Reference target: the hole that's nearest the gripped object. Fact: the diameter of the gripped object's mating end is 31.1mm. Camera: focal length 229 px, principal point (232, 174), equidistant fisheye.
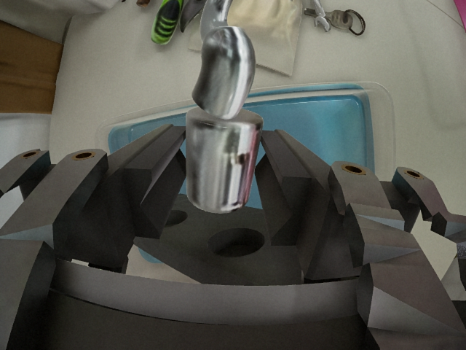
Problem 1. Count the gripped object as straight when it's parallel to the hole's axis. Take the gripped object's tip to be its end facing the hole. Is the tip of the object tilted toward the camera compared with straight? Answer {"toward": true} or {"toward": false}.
{"toward": false}
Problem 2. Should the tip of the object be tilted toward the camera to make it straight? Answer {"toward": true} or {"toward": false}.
{"toward": true}
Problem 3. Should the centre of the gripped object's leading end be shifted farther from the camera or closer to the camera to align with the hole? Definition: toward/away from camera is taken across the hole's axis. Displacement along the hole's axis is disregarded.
Farther
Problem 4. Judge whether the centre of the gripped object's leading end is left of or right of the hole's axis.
Left
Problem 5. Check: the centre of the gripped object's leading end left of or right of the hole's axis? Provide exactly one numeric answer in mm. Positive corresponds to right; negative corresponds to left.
-7
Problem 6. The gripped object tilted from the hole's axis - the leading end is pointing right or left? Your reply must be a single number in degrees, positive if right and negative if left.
-10
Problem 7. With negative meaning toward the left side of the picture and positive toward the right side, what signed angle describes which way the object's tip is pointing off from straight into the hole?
-10°
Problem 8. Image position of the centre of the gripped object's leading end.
(217, 193)
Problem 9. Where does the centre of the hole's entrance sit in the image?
(235, 241)
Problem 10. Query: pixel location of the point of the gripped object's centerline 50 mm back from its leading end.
(227, 91)
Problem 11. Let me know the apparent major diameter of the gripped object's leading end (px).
63 px
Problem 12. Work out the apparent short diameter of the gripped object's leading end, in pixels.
37 px
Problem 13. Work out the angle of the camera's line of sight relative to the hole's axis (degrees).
60°
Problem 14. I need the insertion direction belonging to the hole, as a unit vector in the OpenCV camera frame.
[0.09, 0.97, 0.23]
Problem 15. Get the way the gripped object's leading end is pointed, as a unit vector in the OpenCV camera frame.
[-0.11, 0.86, 0.50]
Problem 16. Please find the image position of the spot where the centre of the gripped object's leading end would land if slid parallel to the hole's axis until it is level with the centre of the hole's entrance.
(224, 247)
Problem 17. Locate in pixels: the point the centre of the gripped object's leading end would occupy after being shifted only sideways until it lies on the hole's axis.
(230, 188)
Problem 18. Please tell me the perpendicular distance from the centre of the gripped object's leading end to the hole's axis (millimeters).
9 mm
